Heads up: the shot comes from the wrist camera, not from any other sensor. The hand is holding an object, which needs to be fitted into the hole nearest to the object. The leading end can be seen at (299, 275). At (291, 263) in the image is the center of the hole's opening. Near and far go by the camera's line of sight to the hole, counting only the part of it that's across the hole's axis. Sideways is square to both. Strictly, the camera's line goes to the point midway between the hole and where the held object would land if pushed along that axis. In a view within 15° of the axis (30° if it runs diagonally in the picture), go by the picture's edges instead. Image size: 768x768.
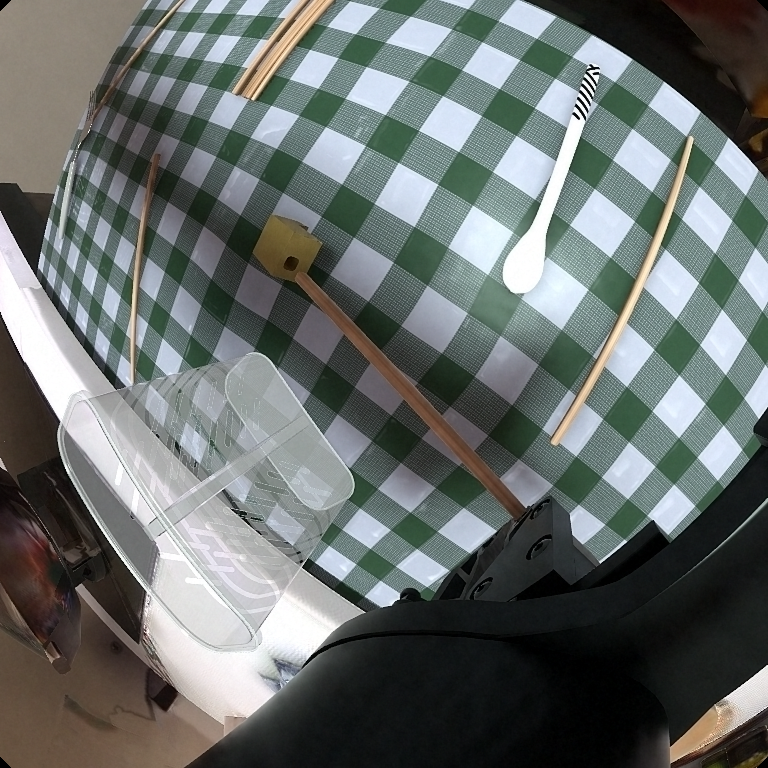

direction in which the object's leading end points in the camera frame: [-0.63, -0.69, 0.36]
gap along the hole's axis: 20.8 mm
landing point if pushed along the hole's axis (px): (285, 261)
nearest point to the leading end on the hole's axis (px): (305, 278)
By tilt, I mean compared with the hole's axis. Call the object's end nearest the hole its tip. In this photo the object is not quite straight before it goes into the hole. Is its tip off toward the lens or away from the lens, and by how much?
Toward the lens, 12°
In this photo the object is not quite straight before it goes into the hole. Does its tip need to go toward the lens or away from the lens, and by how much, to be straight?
Away from the lens, 12°
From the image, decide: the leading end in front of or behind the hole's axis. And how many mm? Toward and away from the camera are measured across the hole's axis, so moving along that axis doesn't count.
in front, 3.9 mm
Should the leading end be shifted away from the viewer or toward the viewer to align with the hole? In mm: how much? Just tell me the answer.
away, 3.9 mm
